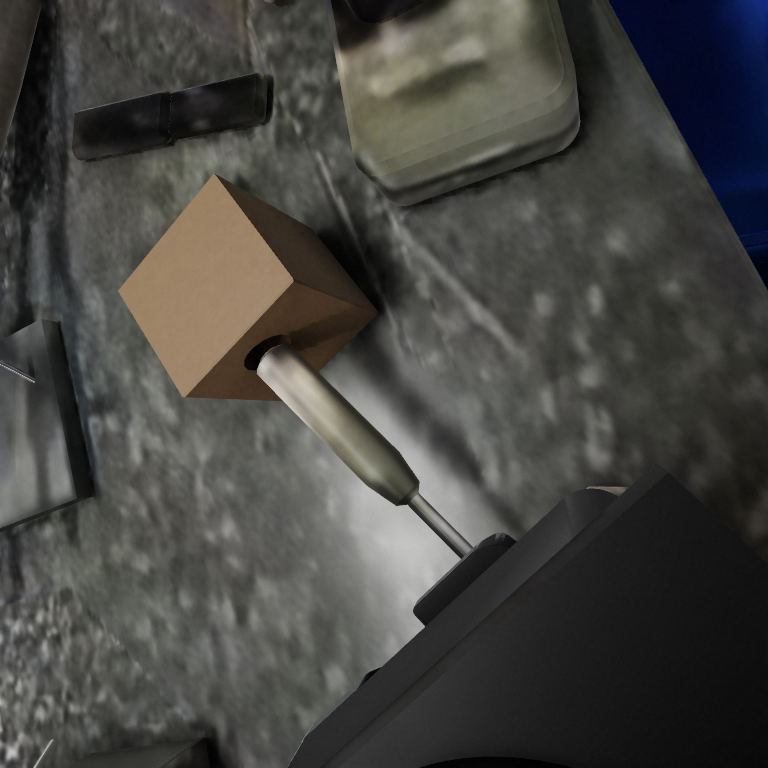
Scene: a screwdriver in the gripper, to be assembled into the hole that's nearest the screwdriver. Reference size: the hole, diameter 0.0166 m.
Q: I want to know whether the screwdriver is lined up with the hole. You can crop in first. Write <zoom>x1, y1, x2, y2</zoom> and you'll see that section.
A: <zoom>180, 290, 380, 490</zoom>
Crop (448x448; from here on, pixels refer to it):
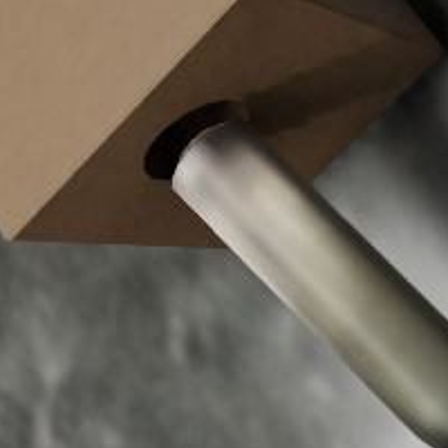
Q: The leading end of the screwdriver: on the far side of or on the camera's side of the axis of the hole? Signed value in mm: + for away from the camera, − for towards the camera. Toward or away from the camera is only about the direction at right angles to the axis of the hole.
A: 0.0
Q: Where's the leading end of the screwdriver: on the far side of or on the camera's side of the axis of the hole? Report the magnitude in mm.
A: 0.0 mm
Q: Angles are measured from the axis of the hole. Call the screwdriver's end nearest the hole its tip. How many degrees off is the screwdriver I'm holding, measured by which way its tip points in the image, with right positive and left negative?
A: -10°
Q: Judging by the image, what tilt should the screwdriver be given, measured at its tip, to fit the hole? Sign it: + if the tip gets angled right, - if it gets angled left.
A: 10°
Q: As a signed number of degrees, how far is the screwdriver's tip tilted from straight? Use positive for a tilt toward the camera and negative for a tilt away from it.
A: +4°
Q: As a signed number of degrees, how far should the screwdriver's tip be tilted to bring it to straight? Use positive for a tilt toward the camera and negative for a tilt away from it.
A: -4°
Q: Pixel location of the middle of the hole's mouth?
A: x=196, y=140
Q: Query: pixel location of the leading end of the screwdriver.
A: x=201, y=146
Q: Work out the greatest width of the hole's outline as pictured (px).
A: 121 px
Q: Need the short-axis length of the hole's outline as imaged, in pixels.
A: 55 px
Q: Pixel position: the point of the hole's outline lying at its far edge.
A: x=212, y=162
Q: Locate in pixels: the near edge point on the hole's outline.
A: x=180, y=116
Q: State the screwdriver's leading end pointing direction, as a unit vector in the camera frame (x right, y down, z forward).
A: [-0.71, -0.68, 0.21]
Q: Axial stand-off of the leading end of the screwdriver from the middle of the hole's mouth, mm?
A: 1.2 mm
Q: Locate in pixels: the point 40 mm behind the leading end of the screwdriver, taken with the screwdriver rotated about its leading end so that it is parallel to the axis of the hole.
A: x=358, y=374
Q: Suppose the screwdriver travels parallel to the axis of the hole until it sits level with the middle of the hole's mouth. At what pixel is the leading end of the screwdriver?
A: x=197, y=140
